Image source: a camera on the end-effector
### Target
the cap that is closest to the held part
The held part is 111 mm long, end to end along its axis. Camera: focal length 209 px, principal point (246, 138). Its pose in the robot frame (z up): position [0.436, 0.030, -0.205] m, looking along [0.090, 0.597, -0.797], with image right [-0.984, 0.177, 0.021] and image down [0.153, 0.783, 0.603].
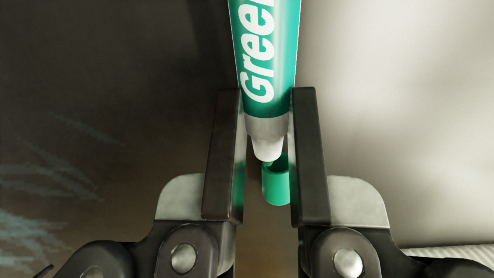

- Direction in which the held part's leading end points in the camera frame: [0.08, 0.75, 0.66]
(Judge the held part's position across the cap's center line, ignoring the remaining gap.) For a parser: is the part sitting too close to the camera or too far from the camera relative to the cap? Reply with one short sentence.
It is too close to the camera.
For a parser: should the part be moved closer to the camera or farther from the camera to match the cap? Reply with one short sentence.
It should be moved farther from the camera.
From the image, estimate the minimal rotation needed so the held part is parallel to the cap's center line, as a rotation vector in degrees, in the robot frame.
[4, 0, 5]
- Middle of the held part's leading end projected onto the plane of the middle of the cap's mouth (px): (270, 176)
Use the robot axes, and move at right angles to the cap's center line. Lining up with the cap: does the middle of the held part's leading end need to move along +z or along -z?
-z
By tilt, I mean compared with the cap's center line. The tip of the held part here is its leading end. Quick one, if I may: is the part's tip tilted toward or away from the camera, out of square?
Away
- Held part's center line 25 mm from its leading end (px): (266, 116)
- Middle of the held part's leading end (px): (268, 163)
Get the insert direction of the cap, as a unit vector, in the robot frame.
[0.00, 1.00, 0.00]
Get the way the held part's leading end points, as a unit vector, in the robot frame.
[0.09, 0.99, -0.07]
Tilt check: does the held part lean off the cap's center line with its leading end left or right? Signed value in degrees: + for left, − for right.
5
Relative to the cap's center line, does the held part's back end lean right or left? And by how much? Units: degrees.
5 degrees right
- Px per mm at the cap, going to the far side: 1.4
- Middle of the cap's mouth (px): (277, 162)
